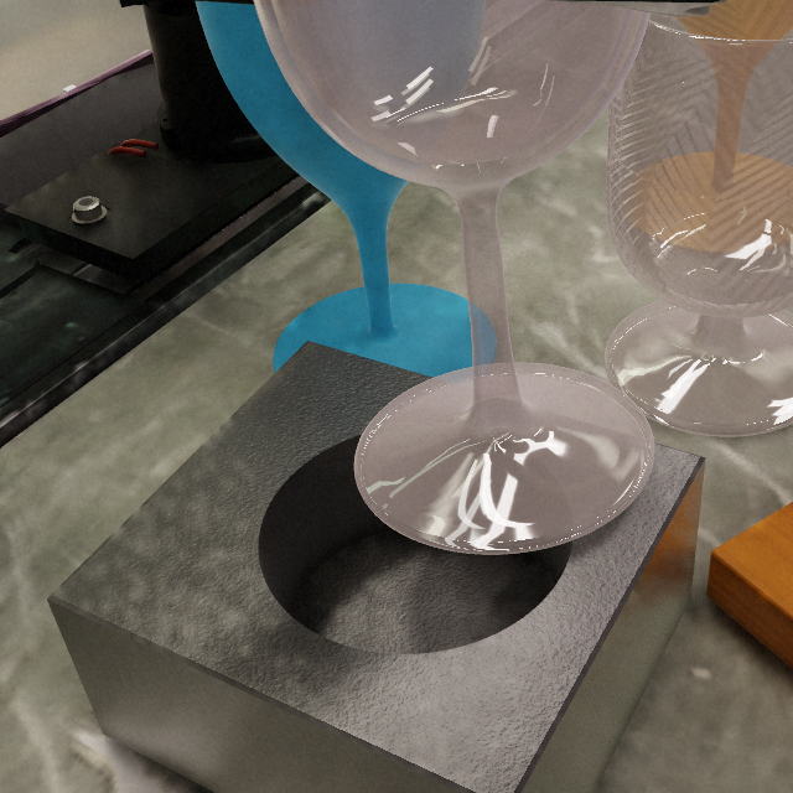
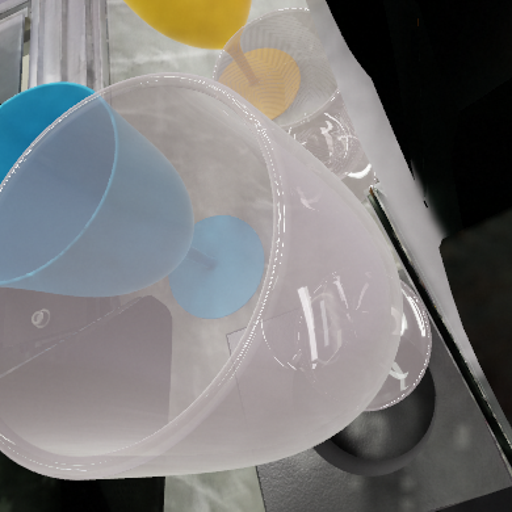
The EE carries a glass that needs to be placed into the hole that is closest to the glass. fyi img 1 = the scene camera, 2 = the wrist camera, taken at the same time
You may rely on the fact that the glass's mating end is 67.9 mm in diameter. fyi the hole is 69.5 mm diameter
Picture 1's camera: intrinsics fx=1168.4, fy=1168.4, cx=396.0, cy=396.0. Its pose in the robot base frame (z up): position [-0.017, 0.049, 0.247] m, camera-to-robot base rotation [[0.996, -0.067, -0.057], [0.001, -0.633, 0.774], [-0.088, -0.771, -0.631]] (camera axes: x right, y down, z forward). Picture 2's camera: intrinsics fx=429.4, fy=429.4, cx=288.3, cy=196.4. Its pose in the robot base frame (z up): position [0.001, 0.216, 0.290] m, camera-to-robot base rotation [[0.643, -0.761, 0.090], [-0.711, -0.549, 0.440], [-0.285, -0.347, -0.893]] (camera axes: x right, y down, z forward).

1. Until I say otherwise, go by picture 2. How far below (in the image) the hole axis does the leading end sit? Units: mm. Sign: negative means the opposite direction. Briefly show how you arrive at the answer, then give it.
Leading end at (359, 334), hole at (360, 392)
Gap along the axis ≈ 4.9 mm
Pushed straight in, it lands at (361, 335)
Its miss has a component of 57.2 px toward the top of the picture
Scale that way ≈ 2.17 px/mm
Offset = 57.2 / 2.17 = 26.4 mm
Answer: -26.4

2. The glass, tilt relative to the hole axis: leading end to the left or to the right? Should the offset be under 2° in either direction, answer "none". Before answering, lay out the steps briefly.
Leading end at (359, 334)
50 mm back along its center line: (331, 324)
If it were straight, that would be at (342, 326)
The difference has a component of 10.6 px to the left
At about 2.51 px/mm, that's 10.6 / 2.51 = 4.2 mm
Its back end leans asin(4.2 / 50) = 5° that way, so its leading end points to the right
Answer: Right

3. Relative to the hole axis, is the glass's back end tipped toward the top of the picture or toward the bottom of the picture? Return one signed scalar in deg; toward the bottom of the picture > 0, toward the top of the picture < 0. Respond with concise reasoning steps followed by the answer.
Leading end at (359, 334)
50 mm back along its center line: (331, 324)
If it were straight, that would be at (342, 326)
The difference has a component of 2.8 px toward the top of the picture
At about 2.64 px/mm, that's 2.8 / 2.64 = 1.1 mm
Its back end leans asin(1.1 / 50) = 1° that way, so its leading end points toward the bottom of the picture
Answer: -1
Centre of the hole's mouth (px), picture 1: (414, 527)
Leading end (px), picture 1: (502, 454)
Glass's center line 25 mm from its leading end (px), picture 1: (493, 364)
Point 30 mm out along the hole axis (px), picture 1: (403, 424)
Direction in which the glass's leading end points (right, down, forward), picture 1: [0.13, 0.81, 0.57]
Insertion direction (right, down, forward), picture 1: [0.09, 0.77, 0.63]
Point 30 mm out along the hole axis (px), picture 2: (351, 396)
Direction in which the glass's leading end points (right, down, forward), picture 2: [0.37, 0.36, 0.86]
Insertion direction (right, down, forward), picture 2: [0.29, 0.35, 0.89]
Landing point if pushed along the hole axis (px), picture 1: (503, 470)

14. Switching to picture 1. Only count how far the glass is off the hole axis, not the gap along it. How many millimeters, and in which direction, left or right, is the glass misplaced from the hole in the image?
20.9 mm, right

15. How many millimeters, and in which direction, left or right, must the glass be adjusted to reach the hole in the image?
20.9 mm, left
